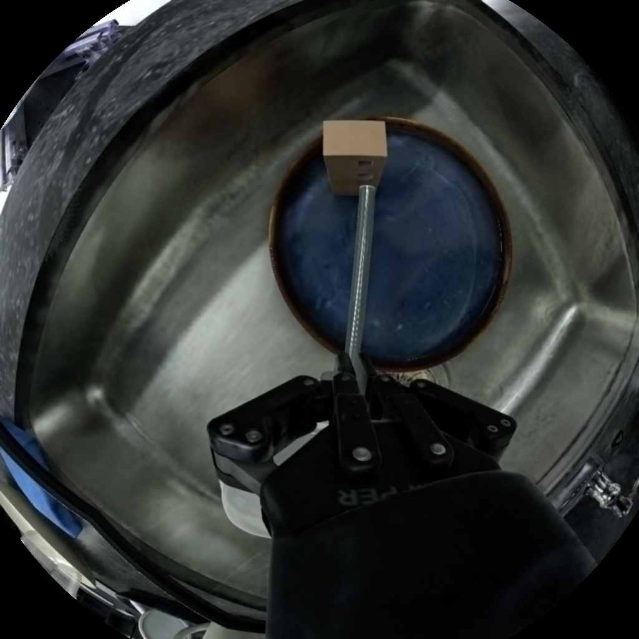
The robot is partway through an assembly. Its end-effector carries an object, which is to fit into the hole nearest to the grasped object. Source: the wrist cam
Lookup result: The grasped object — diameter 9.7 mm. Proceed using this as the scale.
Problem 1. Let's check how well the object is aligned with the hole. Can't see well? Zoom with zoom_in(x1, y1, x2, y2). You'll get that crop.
zoom_in(300, 150, 400, 250)
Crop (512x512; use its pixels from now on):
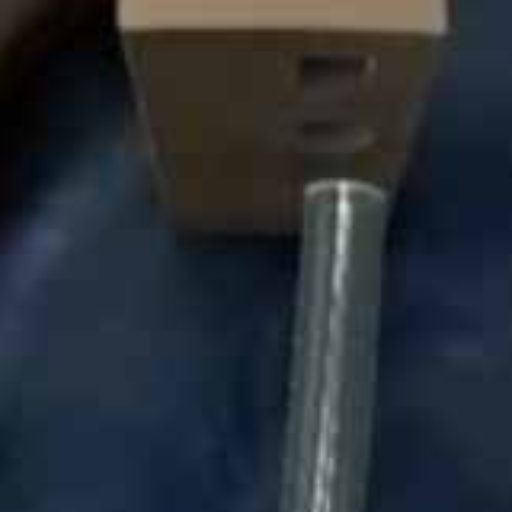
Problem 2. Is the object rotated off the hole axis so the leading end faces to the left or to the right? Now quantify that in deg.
Right, 4°
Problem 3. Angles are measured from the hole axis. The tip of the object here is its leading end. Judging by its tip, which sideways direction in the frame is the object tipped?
Right
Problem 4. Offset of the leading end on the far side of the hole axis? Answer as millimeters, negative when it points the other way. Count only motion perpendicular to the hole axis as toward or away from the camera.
-2
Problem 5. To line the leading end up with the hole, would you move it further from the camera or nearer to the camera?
Further
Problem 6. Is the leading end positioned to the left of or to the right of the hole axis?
Right
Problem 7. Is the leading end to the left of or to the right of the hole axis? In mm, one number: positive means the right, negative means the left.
2
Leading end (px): (345, 193)
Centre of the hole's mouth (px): (327, 137)
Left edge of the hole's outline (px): (281, 137)
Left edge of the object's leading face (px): (305, 190)
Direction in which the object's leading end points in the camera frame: [0.08, -0.98, -0.18]
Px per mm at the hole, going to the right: 7.9
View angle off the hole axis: 69°
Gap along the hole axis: 9 mm
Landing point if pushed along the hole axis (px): (344, 131)
